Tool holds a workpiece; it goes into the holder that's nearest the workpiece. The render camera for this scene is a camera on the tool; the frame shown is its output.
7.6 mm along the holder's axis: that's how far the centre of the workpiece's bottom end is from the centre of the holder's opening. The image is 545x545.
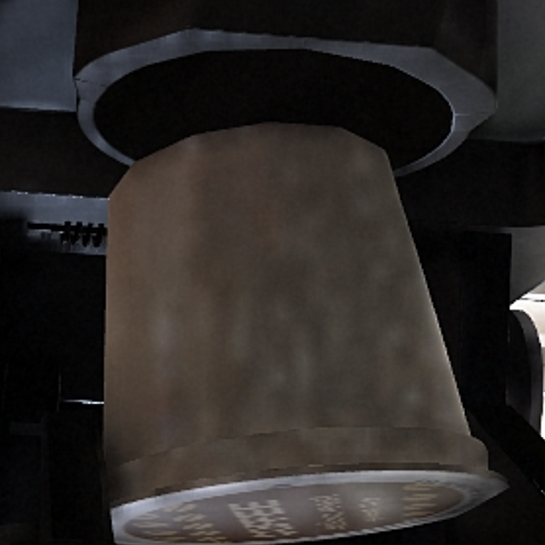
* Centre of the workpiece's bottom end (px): (247, 182)
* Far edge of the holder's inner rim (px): (265, 185)
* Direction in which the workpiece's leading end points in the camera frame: [-0.06, -0.95, 0.31]
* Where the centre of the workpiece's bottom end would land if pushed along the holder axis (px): (248, 129)
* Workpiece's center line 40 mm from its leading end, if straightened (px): (236, 483)
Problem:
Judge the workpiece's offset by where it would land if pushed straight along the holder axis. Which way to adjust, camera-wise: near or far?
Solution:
Near.
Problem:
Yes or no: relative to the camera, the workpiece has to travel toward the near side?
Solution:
Yes
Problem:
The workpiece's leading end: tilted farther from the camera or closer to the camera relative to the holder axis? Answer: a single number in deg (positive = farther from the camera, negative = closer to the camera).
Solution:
2
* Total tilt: 9°
